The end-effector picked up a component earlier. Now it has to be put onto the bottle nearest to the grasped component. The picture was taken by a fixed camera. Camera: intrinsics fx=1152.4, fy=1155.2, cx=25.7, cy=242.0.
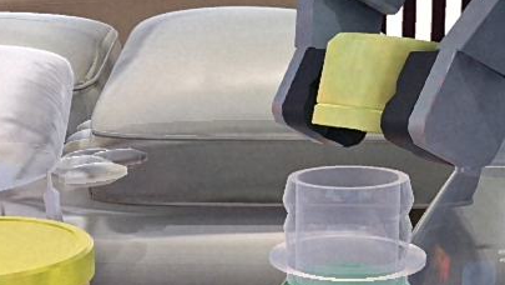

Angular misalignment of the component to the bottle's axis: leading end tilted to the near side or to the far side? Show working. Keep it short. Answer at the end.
If it were straight, the component would be seen about 80° from end-on
It's seen about 90° from end-on
Its back end leans 90 - 80 = 10° to the far side, so its leading end points to the near side
Answer: near side
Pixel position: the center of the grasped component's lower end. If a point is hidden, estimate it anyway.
(385, 134)
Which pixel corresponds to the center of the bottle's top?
(347, 176)
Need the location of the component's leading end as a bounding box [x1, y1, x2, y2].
[311, 122, 461, 145]
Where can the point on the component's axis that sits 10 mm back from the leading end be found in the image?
(394, 87)
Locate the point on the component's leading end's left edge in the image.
(311, 122)
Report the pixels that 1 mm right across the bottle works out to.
4.8
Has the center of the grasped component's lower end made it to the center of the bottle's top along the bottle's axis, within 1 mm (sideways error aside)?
no
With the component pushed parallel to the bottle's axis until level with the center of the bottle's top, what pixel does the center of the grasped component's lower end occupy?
(384, 175)
